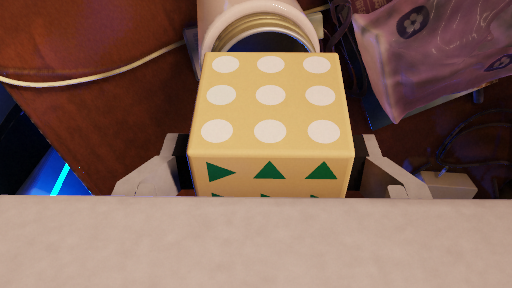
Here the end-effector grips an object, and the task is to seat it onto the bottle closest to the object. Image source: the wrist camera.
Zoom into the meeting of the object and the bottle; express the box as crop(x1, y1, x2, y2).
crop(150, 0, 400, 250)
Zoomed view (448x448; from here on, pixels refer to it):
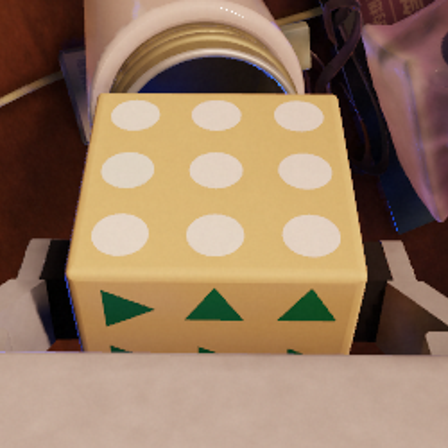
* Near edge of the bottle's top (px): [180, 53]
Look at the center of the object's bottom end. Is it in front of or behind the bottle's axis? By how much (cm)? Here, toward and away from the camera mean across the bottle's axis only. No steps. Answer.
Behind, 0.43 cm
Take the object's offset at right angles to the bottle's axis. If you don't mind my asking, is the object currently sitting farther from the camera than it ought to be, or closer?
farther
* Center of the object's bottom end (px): [215, 179]
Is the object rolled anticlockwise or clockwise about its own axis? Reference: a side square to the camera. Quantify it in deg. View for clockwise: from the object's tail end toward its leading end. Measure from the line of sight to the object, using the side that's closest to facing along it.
0°
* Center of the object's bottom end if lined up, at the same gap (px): [215, 165]
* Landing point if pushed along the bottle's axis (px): [209, 158]
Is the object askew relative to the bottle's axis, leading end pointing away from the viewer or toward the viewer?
Toward
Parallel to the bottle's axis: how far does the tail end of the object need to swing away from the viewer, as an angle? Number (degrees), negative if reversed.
-9
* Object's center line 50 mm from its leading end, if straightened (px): [252, 299]
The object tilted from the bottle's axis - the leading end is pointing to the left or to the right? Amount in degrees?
Right, 12°
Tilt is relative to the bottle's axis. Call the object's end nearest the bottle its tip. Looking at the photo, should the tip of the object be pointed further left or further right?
It should be pointed further left.
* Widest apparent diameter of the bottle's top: 196 px
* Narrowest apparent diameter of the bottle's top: 173 px
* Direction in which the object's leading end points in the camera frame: [0.03, -0.75, 0.66]
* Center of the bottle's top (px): [208, 144]
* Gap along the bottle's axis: 1.14 cm
